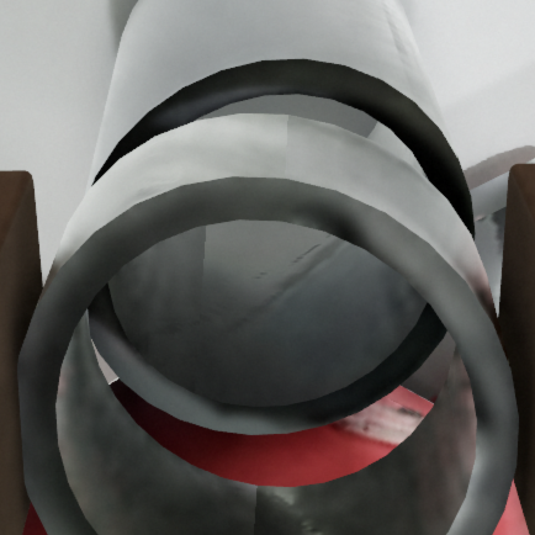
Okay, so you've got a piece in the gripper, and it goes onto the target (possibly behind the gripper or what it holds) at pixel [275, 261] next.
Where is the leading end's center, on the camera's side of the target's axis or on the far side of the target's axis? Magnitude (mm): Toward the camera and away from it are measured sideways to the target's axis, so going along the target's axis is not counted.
far side, 2 mm
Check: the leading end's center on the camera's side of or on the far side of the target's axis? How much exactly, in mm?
far side, 2 mm
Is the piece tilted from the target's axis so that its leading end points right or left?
right
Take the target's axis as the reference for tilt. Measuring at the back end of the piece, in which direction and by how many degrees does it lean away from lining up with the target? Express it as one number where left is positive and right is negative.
+2°
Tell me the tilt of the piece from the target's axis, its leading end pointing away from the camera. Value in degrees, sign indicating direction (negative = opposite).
8
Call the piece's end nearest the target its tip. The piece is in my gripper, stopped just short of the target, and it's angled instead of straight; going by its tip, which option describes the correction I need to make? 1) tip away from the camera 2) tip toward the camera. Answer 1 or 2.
2
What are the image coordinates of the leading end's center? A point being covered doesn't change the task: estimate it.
(271, 320)
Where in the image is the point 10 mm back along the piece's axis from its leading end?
(270, 372)
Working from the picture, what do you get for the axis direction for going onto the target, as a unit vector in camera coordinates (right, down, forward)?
[-0.04, -0.48, 0.87]
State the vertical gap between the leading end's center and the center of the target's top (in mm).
5 mm
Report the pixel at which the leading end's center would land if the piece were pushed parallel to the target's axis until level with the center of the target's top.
(267, 289)
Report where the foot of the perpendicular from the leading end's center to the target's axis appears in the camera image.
(279, 290)
